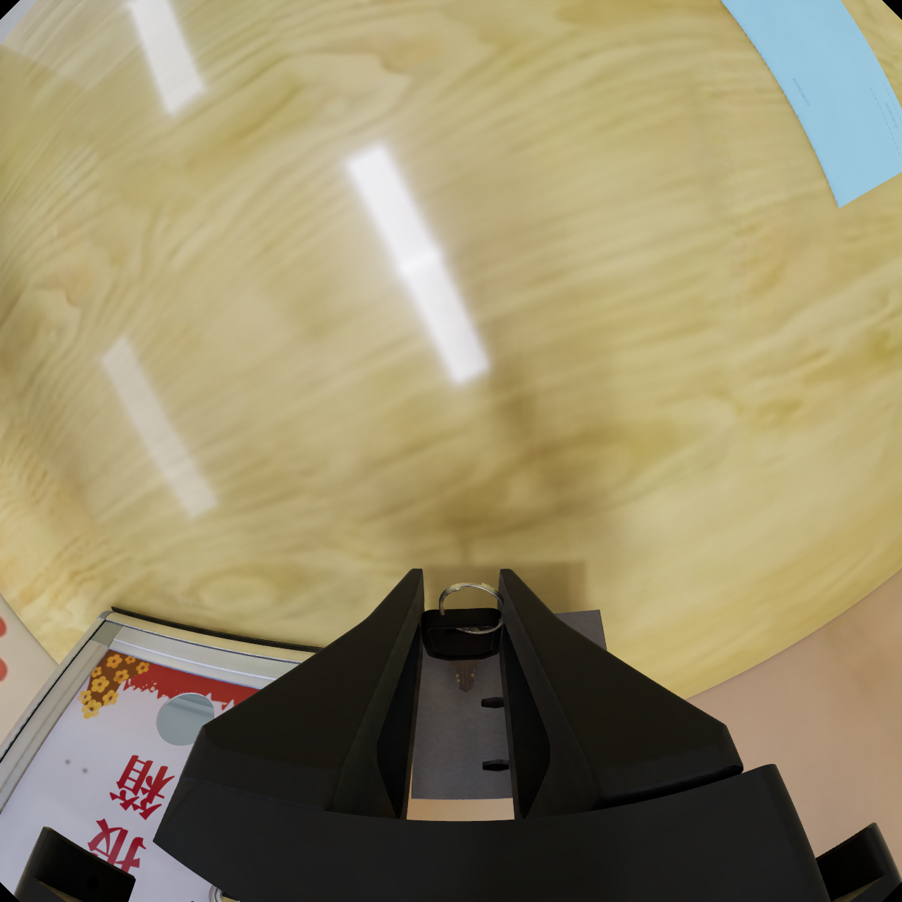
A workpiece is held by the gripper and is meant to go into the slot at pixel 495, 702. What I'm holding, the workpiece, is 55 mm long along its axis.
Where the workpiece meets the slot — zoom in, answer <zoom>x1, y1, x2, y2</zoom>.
<zoom>410, 610, 540, 740</zoom>
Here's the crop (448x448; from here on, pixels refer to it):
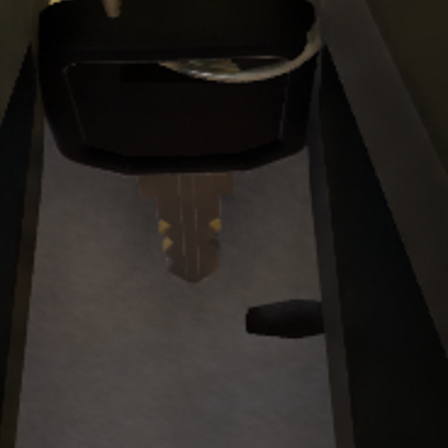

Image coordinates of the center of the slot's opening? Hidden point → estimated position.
[296, 318]

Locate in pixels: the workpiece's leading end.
[193, 277]

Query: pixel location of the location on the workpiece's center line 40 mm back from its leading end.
[177, 48]

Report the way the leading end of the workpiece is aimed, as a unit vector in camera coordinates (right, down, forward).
[0.06, 0.84, 0.54]

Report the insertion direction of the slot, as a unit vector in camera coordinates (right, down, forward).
[0.05, 0.72, 0.70]

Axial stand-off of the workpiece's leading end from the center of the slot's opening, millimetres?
Can't tell exactly when looking along the axis: probably 0 to 11 mm. A side view would help.

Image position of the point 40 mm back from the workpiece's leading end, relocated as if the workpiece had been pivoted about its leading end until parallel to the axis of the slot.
[183, 147]

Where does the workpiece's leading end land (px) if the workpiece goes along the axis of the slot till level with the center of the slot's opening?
[194, 294]

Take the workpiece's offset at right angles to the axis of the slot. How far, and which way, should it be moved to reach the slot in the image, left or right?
9.9 mm right

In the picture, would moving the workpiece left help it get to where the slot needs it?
No

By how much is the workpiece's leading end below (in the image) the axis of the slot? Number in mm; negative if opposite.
-3.0

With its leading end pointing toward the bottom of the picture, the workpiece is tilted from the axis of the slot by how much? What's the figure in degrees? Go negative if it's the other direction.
12

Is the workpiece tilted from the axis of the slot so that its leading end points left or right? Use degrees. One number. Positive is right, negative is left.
1
